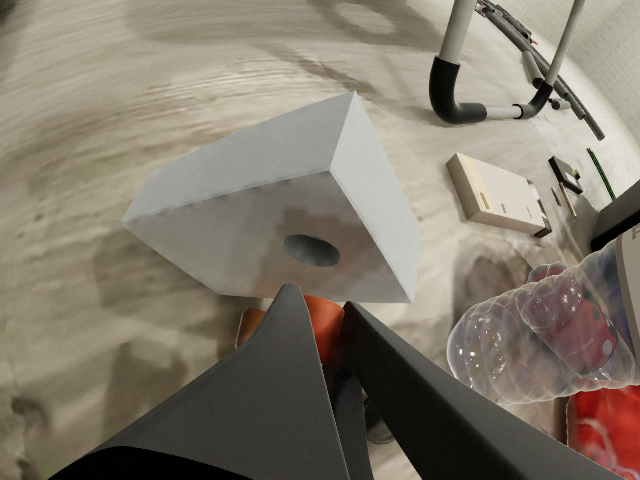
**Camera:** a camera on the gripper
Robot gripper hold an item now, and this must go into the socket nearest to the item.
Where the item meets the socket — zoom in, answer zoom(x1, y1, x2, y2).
zoom(230, 210, 410, 390)
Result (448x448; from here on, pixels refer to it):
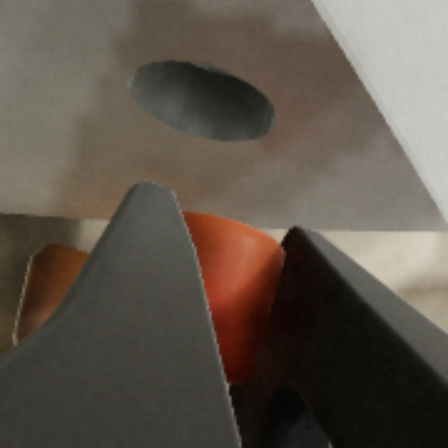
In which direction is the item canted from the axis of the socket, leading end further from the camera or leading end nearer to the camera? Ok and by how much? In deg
Nearer, 5.2°
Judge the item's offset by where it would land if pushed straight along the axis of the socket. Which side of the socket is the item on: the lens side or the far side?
the far side
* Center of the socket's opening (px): (201, 104)
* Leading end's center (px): (221, 231)
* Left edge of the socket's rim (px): (127, 83)
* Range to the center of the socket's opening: 7.4 cm
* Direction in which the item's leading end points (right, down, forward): [0.25, -0.87, 0.42]
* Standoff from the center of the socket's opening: 11 mm
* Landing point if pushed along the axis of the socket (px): (249, 126)
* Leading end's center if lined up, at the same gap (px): (169, 209)
